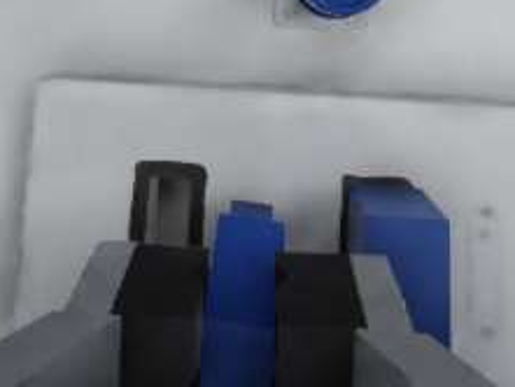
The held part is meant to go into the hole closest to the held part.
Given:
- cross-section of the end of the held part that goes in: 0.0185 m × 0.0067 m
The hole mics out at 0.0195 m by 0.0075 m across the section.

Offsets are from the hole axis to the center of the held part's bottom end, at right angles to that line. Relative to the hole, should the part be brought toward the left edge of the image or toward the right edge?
It should be brought toward the left edge.
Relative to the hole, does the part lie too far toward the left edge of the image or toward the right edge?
It lies too far toward the right edge.
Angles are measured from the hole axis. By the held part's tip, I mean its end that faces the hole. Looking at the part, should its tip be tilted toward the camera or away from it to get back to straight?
away
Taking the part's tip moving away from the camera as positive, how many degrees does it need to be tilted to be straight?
5°
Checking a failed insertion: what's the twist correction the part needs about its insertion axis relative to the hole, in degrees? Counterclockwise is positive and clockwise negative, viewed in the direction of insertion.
5°
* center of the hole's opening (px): (166, 237)
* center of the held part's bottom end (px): (244, 259)
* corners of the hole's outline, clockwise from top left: (148, 175), (192, 178), (184, 301), (139, 297)
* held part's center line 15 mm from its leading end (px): (240, 312)
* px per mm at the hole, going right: 5.9
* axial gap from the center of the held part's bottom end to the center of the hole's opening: 3.6 mm
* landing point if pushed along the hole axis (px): (245, 251)
